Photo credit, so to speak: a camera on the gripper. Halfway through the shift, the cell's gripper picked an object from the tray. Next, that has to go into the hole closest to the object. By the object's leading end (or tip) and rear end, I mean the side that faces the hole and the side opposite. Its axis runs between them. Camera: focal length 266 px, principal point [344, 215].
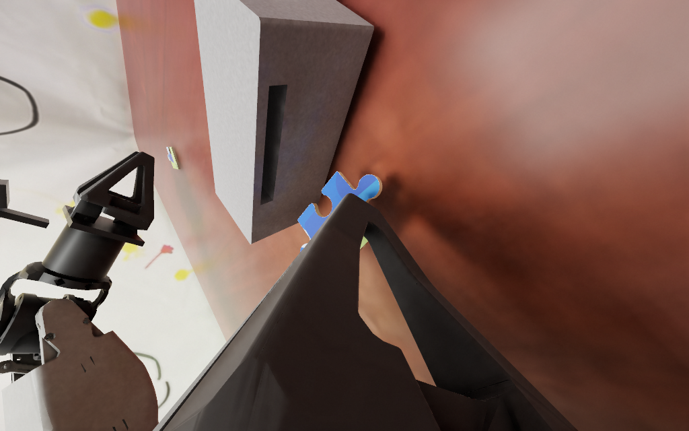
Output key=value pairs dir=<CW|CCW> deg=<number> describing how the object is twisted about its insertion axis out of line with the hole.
dir=CW deg=27
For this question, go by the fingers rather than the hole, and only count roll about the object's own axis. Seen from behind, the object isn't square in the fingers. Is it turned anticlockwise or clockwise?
clockwise
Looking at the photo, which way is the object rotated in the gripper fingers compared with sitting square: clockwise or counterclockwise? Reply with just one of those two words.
clockwise
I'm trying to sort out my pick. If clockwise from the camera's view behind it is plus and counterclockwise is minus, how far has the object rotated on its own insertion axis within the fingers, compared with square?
5°
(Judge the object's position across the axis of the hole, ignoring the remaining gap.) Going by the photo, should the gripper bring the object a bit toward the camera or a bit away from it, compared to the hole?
A bit toward the camera, 21.1 mm.
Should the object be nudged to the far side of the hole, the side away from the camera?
No
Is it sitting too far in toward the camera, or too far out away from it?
Too far out away from it
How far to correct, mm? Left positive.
3.3 mm
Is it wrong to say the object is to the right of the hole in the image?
No
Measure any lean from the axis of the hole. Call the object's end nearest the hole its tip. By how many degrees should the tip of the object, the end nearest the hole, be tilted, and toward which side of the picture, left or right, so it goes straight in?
3° to the left
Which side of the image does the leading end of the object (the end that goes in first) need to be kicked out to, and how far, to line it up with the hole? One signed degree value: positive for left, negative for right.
3°
